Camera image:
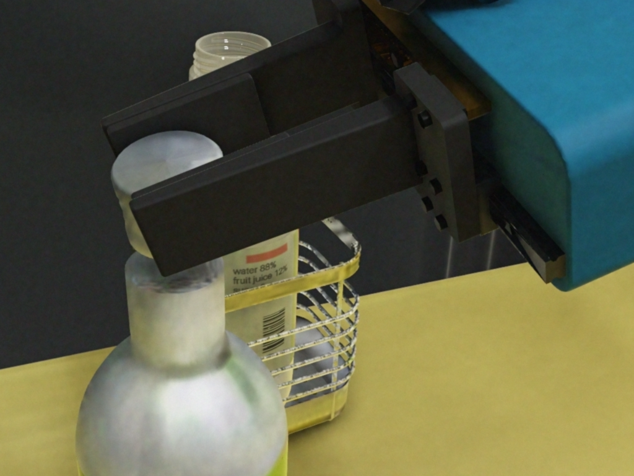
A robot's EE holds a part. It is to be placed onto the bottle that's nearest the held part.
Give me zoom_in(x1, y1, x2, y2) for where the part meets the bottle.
zoom_in(30, 80, 300, 350)
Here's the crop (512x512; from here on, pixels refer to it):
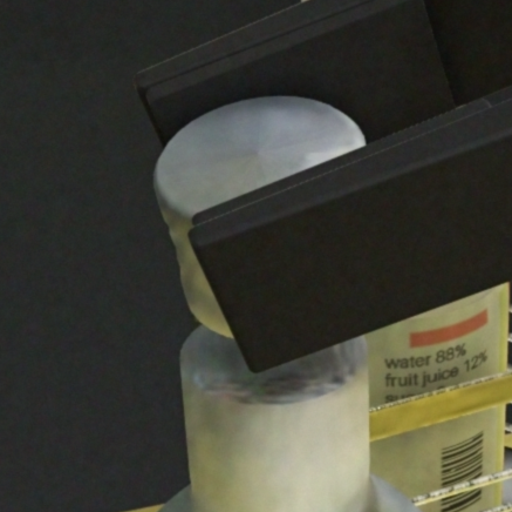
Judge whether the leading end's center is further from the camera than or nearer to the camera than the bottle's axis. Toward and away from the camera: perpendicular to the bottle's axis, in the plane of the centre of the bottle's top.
Further
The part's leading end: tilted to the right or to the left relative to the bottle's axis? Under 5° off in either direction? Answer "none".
Right
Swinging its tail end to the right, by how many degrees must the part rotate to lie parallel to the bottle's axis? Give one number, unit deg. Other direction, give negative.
+8.3
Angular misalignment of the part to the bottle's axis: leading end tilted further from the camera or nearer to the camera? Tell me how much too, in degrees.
7.8° further
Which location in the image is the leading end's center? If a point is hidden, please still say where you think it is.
(287, 279)
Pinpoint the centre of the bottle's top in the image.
(274, 352)
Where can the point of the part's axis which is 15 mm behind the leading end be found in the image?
(268, 196)
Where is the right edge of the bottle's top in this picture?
(368, 347)
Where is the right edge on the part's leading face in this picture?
(387, 263)
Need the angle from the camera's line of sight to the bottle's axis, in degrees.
56.2
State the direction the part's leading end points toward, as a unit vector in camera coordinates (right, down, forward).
[0.08, 0.75, 0.65]
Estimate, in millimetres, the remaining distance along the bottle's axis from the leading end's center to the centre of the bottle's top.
11.0 mm
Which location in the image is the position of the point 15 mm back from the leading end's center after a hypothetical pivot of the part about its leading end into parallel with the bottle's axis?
(283, 187)
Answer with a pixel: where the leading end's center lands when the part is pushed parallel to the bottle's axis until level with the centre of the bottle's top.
(290, 343)
